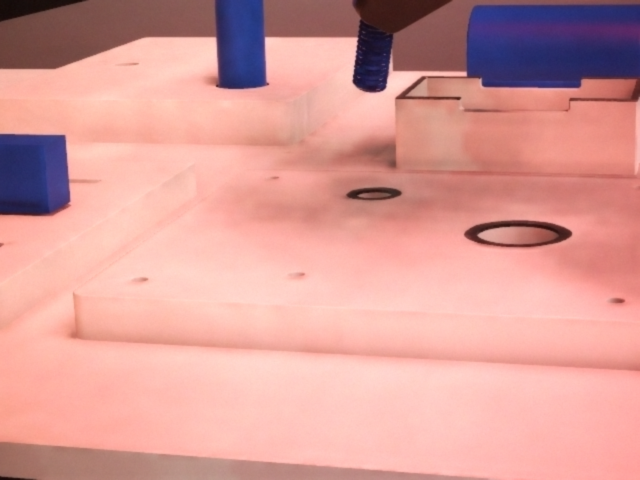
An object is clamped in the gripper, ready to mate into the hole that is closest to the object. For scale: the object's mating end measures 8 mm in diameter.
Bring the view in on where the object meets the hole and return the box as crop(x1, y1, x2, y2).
crop(230, 0, 500, 270)
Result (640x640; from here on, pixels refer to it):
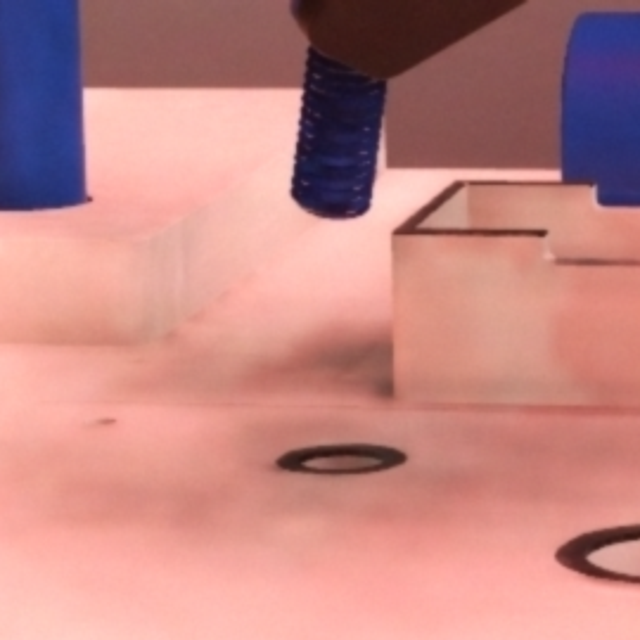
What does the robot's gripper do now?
Tilt the object's upper end 8 deg left and 20 deg farther from the camera, pivoting on its leading end. Move the object 1 mm right and 2 mm closer to the camera. Then slide it straight in.
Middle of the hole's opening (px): (341, 459)
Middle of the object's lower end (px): (330, 200)
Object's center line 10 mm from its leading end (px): (342, 109)
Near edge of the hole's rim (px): (342, 469)
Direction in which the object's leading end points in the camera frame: [-0.09, 0.82, 0.56]
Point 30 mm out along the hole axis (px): (334, 157)
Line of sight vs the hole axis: 77 deg
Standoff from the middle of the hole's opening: 25 mm
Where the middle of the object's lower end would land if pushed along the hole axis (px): (336, 453)
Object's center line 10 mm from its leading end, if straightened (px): (327, 98)
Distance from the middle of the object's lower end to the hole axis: 2 mm
